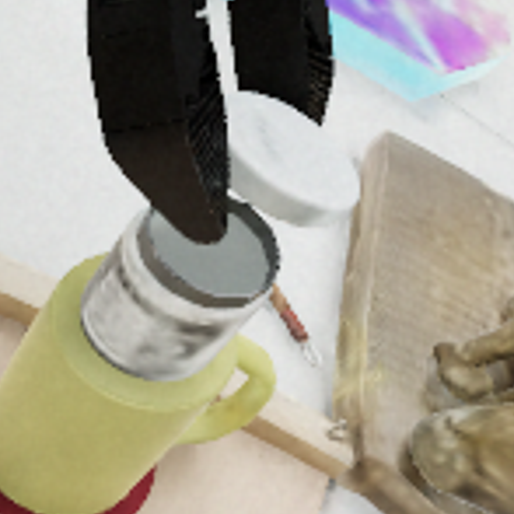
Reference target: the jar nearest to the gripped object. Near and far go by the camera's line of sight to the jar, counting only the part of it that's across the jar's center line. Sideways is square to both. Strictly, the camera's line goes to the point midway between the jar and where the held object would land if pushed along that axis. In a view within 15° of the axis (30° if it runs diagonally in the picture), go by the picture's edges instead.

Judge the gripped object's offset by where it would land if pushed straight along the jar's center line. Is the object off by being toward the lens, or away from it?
Away from the lens, 8.8 mm.

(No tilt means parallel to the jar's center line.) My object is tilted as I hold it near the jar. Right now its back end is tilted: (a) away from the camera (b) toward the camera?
a

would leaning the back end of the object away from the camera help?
no

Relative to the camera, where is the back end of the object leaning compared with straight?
Away from the camera
